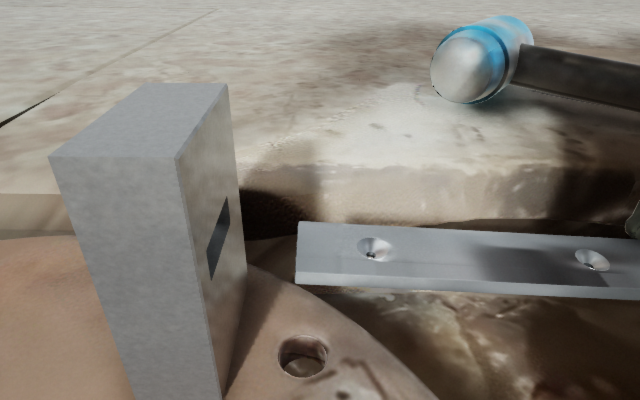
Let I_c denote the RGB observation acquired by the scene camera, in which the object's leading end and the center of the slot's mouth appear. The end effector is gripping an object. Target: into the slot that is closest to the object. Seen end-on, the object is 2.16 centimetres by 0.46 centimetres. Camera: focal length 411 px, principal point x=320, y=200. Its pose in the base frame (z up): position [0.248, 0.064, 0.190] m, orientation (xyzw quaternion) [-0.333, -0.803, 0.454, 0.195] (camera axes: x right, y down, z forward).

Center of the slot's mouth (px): x=219, y=235
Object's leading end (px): x=296, y=250
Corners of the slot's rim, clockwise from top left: x=227, y=194, x=230, y=222, x=211, y=282, x=205, y=251
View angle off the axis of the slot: 77°
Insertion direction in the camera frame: [-1.00, -0.01, -0.01]
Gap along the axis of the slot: 21.0 mm
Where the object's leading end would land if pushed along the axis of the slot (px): x=220, y=249

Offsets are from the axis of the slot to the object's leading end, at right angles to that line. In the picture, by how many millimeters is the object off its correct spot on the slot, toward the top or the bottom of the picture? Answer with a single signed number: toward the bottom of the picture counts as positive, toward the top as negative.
+4.1 mm

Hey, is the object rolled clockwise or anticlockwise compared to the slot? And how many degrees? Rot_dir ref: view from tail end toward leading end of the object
Anticlockwise, 4°

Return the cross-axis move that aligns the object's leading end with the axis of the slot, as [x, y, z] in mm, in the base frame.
[-0.6, -0.6, 4.4]

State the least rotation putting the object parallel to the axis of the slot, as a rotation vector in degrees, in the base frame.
[3, 2, 0]

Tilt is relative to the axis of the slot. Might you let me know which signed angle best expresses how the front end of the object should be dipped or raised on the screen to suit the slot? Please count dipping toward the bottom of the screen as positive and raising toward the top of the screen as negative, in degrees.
+3°

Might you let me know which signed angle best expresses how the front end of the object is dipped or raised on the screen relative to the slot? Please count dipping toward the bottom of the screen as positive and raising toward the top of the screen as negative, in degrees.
-3°

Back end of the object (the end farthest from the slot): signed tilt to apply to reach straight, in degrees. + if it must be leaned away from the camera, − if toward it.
-2°

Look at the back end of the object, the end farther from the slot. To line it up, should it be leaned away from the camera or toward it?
Toward it

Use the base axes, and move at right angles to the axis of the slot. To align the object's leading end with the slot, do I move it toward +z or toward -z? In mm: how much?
+z, 4.4 mm

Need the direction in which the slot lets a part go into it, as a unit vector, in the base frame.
[0.70, -0.71, 0.00]
